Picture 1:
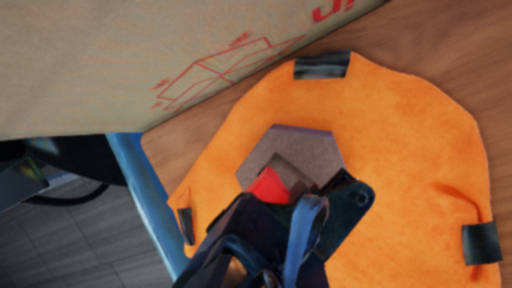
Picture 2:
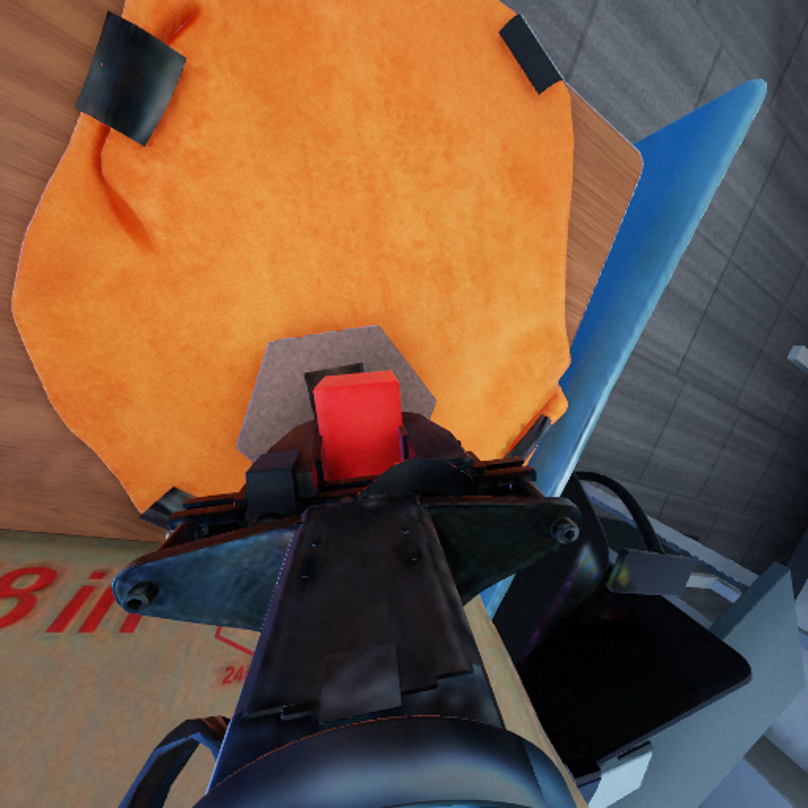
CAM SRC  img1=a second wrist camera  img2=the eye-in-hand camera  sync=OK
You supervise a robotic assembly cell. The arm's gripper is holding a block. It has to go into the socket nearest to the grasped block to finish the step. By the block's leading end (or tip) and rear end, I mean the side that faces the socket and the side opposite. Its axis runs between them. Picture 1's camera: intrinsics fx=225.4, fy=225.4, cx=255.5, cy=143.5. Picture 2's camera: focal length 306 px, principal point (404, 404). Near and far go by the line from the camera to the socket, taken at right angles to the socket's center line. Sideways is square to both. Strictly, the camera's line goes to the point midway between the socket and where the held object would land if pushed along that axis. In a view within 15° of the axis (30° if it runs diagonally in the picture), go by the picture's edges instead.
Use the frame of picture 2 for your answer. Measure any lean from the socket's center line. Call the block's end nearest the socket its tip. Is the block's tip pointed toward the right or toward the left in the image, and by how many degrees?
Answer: Toward the right, 10°

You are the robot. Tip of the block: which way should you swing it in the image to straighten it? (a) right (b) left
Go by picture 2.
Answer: b

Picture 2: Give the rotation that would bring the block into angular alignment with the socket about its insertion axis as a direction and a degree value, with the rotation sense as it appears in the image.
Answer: anticlockwise 4 deg

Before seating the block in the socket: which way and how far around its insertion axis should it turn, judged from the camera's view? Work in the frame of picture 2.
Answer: counterclockwise 4°

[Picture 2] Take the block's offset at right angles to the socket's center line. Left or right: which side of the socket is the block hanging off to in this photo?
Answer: right

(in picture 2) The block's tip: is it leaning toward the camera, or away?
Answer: away

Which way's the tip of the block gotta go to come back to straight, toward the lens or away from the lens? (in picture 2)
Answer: Toward
